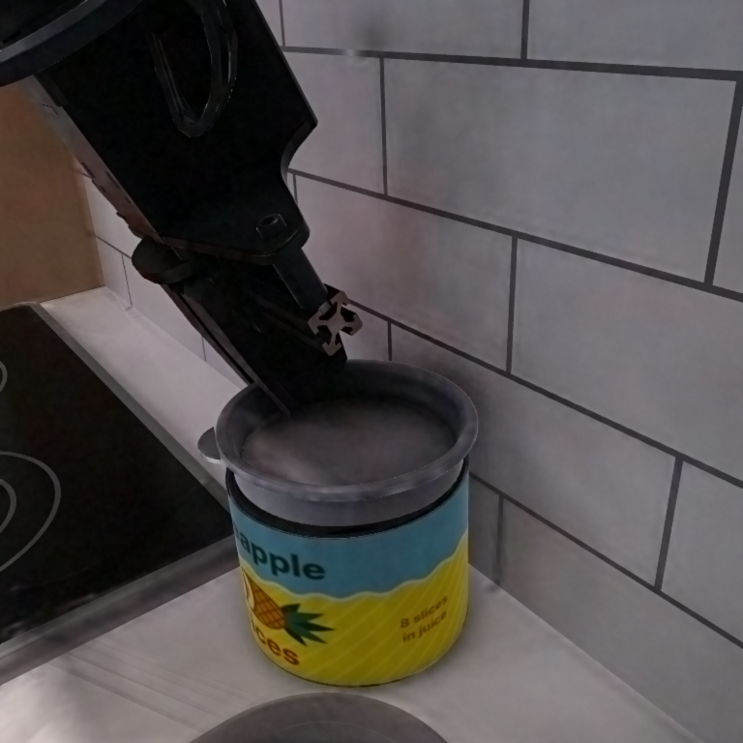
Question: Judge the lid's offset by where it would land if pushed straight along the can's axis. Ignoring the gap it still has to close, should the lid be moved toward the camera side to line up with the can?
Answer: No

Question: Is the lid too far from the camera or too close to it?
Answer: Too close to the camera, by 3.3 mm.

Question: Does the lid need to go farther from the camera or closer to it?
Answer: Farther from the camera, by 3.3 mm.
